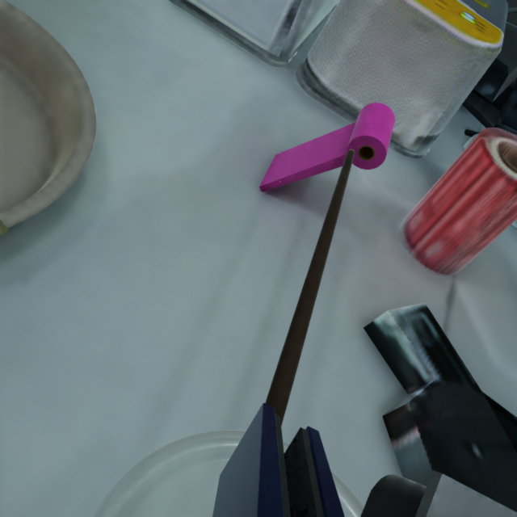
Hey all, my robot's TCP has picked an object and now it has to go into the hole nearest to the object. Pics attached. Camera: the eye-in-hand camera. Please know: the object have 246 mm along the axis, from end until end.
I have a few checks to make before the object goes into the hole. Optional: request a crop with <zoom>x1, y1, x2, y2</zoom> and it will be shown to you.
<zoom>320, 120, 420, 220</zoom>
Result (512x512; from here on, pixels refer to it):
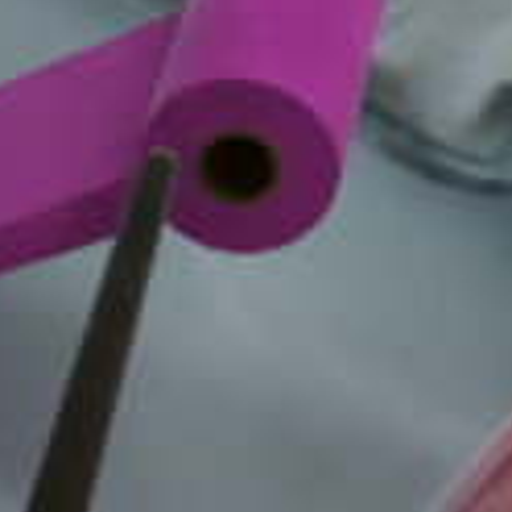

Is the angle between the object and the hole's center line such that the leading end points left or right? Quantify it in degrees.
1.2 degrees left

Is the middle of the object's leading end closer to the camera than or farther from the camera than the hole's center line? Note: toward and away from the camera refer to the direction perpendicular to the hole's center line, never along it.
Closer

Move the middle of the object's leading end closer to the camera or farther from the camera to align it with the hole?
Farther

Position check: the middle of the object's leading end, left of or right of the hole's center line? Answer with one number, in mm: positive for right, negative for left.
-7.8

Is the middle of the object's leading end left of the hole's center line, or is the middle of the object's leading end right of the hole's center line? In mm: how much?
7.8 mm left

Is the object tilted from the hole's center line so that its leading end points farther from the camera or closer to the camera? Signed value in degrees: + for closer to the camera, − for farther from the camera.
-0.9

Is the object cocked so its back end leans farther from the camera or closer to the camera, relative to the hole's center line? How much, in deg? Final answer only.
0.9 degrees closer
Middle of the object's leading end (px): (160, 161)
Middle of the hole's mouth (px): (237, 168)
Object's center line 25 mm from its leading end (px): (121, 294)
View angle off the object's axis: 31.1 degrees
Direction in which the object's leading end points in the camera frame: [0.26, -0.64, 0.72]
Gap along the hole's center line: 11.2 mm
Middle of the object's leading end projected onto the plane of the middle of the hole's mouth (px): (179, 106)
